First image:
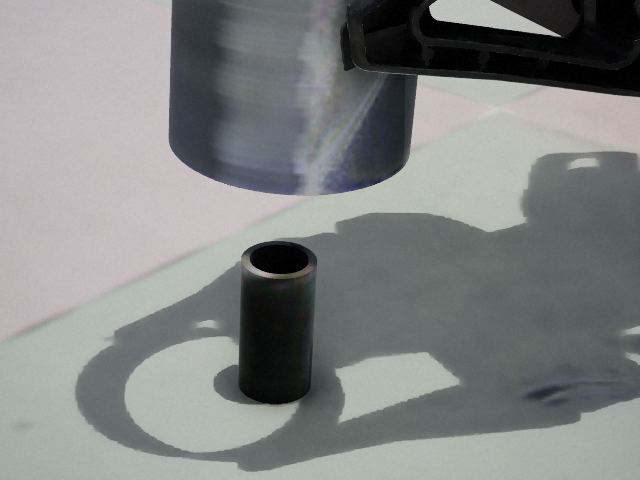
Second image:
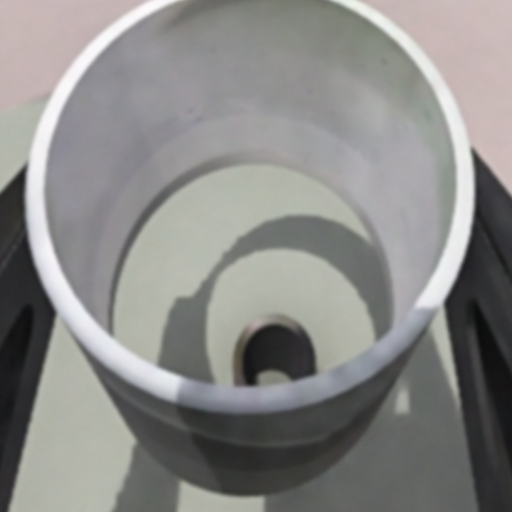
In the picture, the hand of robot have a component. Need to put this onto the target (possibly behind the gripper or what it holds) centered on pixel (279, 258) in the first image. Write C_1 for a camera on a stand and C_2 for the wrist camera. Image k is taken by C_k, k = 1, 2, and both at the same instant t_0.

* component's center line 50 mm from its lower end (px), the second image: x=253, y=169
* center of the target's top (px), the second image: x=274, y=360
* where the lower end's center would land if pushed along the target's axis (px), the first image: x=284, y=268
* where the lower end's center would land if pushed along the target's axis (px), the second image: x=253, y=352
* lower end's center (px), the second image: x=252, y=297
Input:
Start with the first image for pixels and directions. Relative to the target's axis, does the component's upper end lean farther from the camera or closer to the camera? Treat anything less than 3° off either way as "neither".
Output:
neither
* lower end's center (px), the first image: x=289, y=142
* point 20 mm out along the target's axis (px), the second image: x=276, y=329
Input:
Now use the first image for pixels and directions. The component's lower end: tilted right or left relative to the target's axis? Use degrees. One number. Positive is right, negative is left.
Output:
-1.0
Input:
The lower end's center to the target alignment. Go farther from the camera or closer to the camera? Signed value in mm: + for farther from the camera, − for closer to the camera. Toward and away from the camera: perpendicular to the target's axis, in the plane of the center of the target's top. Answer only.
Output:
4.6
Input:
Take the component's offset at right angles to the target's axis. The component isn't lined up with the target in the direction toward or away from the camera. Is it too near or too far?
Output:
Too near
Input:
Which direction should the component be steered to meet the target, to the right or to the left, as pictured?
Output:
It should be steered to the left.
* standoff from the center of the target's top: 32.5 mm
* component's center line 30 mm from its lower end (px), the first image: x=297, y=15
